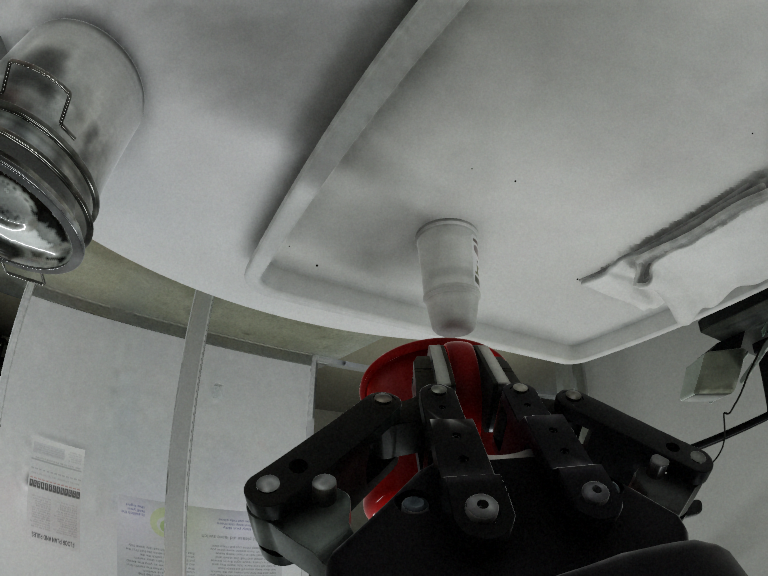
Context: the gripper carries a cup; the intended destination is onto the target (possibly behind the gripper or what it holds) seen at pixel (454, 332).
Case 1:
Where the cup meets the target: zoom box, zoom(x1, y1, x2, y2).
zoom(290, 300, 540, 550)
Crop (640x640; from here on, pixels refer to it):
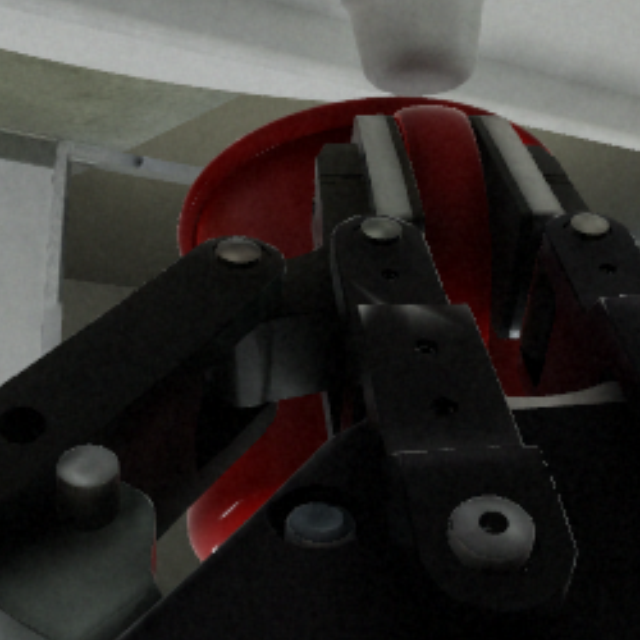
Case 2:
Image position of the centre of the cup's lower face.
[375, 229]
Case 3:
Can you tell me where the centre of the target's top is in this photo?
[420, 83]
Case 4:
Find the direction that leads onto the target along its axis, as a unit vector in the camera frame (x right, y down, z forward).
[0.02, -0.90, 0.45]
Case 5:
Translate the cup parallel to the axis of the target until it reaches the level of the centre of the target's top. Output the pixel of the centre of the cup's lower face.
[371, 88]
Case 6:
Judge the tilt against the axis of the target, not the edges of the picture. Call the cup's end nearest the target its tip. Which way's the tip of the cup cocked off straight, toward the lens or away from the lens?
Away
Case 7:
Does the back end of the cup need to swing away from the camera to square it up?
Yes
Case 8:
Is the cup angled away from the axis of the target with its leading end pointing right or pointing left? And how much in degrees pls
4° left
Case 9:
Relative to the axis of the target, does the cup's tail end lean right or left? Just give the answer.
right
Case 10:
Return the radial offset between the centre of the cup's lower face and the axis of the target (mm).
12.3
